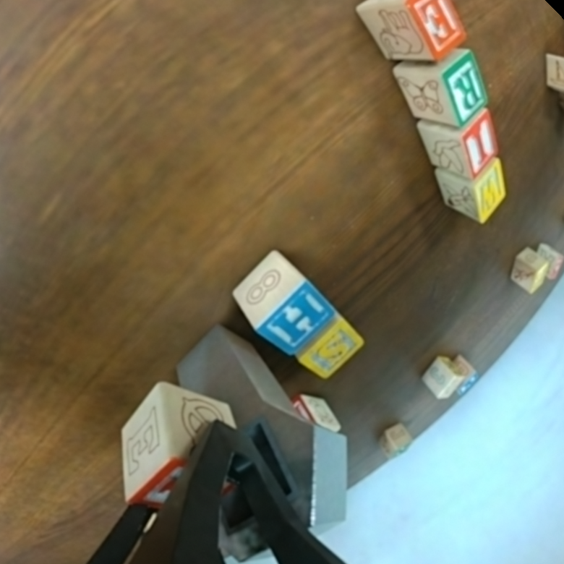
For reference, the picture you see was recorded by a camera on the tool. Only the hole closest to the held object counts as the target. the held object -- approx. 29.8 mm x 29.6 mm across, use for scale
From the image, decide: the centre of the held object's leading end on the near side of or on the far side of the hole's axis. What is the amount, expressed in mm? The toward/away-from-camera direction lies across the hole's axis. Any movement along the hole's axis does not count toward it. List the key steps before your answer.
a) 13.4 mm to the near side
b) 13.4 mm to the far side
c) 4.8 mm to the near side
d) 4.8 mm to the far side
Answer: Leading end at [215, 459], hole at [245, 476]
Gap along the axis ≈ 12.3 mm
Pushed straight in, it lands at [237, 463]
Its miss has a component of 9.6 px to the far side
Scale that way ≈ 2.0 px/mm
Offset = 9.6 / 2.0 = 4.8 mm
So: d
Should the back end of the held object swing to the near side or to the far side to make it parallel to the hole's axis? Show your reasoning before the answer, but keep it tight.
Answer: Leading end at [215, 459]
20 mm back along its center line: [167, 448]
If it were straight, that would be at [171, 450]
The difference has a component of 4.9 px to the far side
At about 1.85 px/mm, that's 4.9 / 1.85 = 2.6 mm
Its back end leans asin(2.6 / 20) = 7° that way, so its leading end points to the near side
So: near side
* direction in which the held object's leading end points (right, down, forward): [0.78, 0.38, 0.50]
